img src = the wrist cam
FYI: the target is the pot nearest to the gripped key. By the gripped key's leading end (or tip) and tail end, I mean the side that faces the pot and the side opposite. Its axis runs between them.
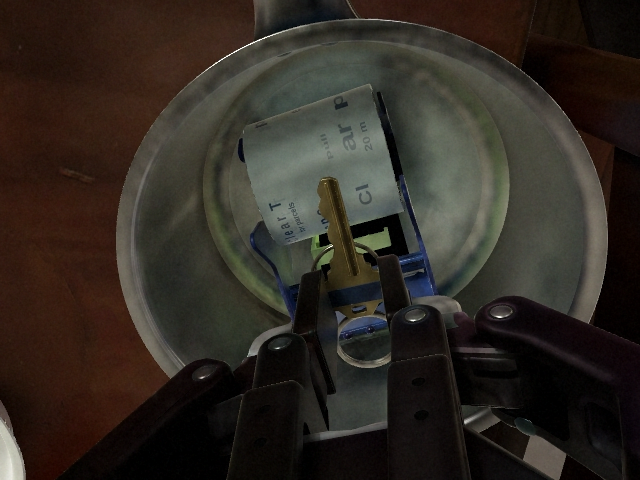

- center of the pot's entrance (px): [356, 277]
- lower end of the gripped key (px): [358, 305]
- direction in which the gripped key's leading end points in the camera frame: [0.02, -0.45, 0.89]
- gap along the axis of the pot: 1.2 mm
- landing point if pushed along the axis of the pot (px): [358, 303]
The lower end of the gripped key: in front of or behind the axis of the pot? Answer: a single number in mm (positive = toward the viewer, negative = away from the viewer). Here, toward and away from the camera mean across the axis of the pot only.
-9.3
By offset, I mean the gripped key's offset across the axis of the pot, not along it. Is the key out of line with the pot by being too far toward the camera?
No
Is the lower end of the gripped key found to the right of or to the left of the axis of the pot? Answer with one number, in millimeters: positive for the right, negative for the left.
+0.3
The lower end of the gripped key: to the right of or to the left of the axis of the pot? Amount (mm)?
0.3 mm right
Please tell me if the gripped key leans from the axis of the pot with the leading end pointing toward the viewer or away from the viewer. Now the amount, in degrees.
3 degrees toward
